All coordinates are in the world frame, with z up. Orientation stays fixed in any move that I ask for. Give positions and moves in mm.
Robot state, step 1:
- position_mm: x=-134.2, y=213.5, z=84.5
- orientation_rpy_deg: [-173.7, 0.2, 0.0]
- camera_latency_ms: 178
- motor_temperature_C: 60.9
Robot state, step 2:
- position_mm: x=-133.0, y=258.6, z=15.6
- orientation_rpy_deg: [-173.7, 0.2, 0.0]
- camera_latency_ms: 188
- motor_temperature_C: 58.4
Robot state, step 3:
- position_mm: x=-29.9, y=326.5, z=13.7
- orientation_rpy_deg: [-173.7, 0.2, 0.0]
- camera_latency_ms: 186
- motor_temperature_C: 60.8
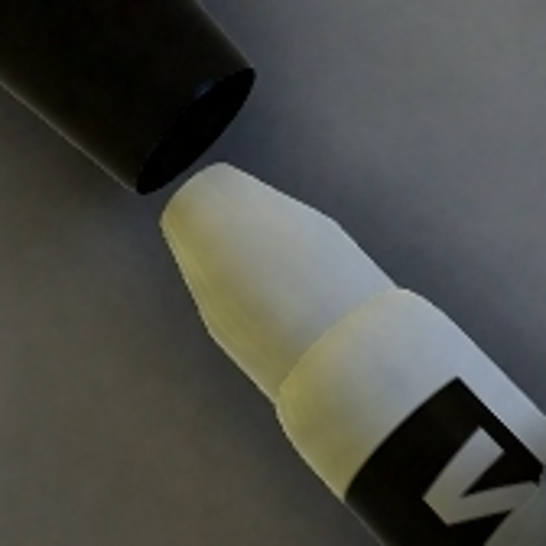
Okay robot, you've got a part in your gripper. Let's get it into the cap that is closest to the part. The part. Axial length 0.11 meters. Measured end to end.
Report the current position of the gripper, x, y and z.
x=-29.9, y=326.5, z=13.7

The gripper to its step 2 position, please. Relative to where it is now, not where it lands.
x=-103.1, y=-67.9, z=1.9
